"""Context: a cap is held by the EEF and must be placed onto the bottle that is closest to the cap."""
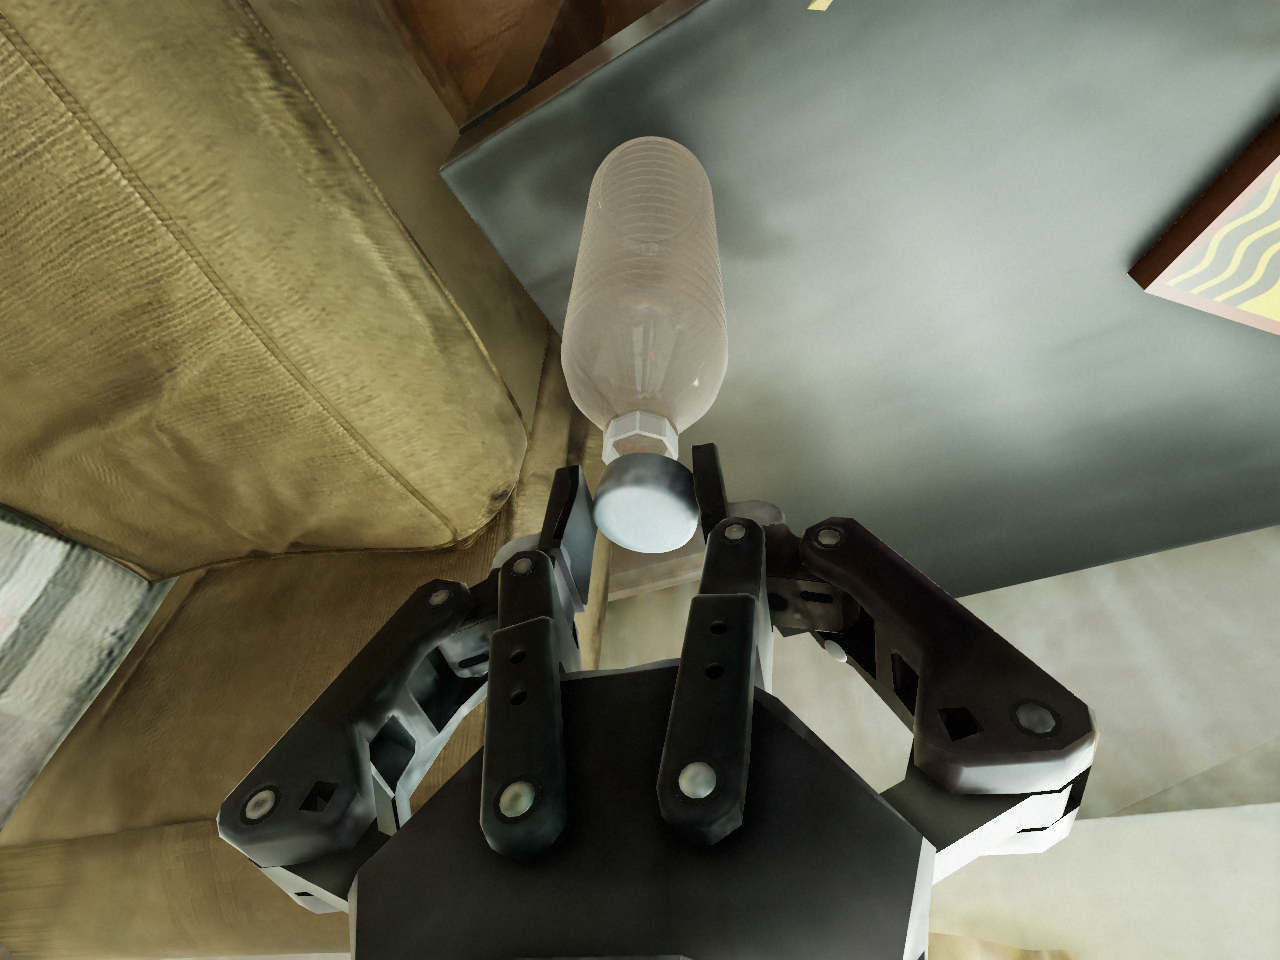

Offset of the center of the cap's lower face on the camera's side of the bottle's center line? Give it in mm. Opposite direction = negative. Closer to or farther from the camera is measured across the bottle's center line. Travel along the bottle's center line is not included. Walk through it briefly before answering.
Leading end at (650, 489), bottle at (639, 457)
Gap along the axis ≈ 19.9 mm
Pushed straight on, it lands at (651, 442)
Its miss has a component of 16.0 px closer to the camera
Scale that way ≈ 2.23 px/mm
Offset = 16.0 / 2.23 = 7.2 mm
Final answer: 7.2

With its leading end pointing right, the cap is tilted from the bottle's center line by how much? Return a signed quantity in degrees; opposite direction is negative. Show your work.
Leading end at (650, 489)
10 mm back along its center line: (644, 514)
If it were straight, that would be at (650, 515)
The difference has a component of 5.9 px left
At about 3.54 px/mm, that's 5.9 / 3.54 = 1.7 mm
Its back end leans asin(1.7 / 10) = 10° that way, so its leading end points right
Final answer: 10

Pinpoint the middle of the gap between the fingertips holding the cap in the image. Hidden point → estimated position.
(643, 481)

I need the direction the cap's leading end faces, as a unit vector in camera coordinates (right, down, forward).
[0.19, -0.70, 0.69]
